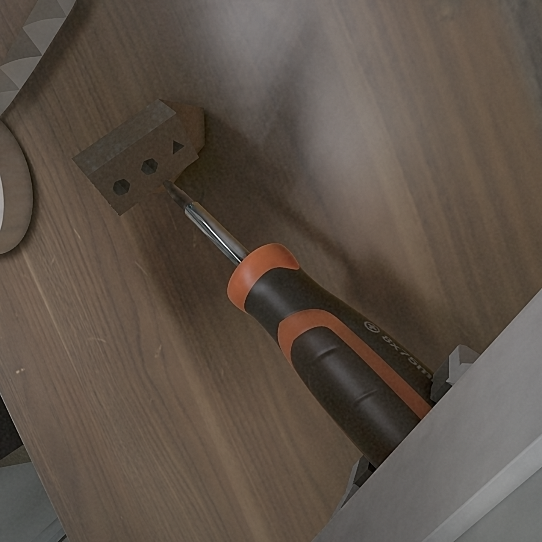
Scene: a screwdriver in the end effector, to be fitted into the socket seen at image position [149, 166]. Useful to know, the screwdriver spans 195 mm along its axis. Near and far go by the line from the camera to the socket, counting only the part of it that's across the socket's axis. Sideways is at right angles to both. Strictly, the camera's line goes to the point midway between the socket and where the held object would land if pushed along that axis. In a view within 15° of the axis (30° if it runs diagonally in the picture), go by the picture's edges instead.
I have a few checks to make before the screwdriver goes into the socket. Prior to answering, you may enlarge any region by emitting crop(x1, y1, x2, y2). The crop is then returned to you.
crop(120, 130, 220, 230)
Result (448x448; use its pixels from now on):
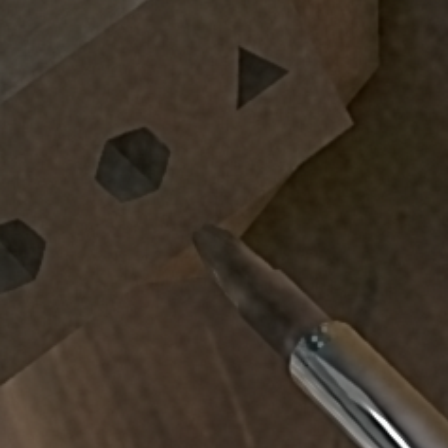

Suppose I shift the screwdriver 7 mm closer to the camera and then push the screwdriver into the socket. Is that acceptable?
No. Swing the screwdriver's back end 6 degrees closer to the camera, pivoting on its leading end. Then make that move, and slide it straight in.
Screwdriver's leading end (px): (200, 234)
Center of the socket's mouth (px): (133, 165)
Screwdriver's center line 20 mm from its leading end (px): (298, 330)
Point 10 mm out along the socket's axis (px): (174, 205)
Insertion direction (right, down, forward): [-0.61, -0.57, 0.55]
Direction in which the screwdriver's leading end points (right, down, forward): [-0.64, -0.61, 0.46]
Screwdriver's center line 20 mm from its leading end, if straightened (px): (289, 319)
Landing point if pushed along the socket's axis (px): (167, 202)
